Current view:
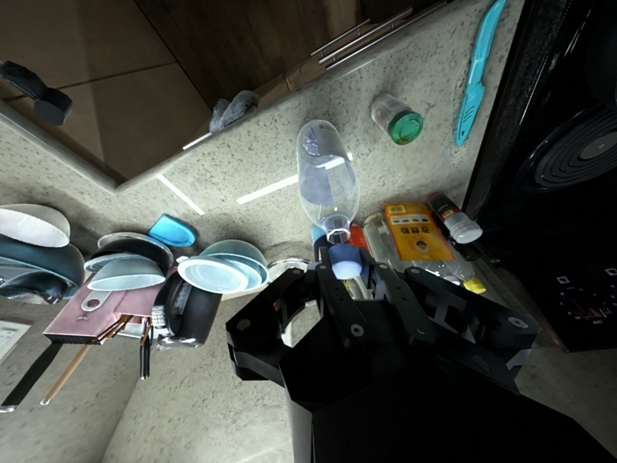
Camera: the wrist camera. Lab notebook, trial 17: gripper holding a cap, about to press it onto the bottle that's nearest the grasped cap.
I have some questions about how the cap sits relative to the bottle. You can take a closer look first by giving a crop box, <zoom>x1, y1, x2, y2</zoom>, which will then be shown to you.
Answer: <zoom>280, 190, 380, 290</zoom>
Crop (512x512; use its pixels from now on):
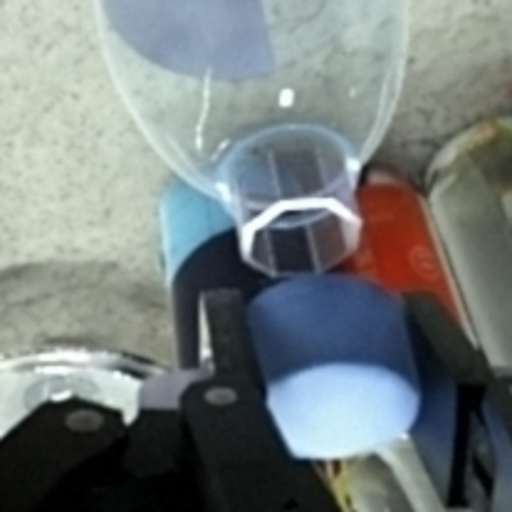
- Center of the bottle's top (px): [301, 240]
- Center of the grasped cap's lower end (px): [319, 328]
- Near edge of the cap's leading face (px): [307, 274]
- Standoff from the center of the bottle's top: 22 mm
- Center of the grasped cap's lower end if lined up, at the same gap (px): [321, 332]
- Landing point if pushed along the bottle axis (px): [298, 235]
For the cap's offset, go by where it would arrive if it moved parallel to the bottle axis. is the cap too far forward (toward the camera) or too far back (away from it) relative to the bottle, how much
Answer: too far forward, 2 mm
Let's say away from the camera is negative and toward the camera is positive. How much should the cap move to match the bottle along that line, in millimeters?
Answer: -2 mm
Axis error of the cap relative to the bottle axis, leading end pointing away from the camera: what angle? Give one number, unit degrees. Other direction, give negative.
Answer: 4
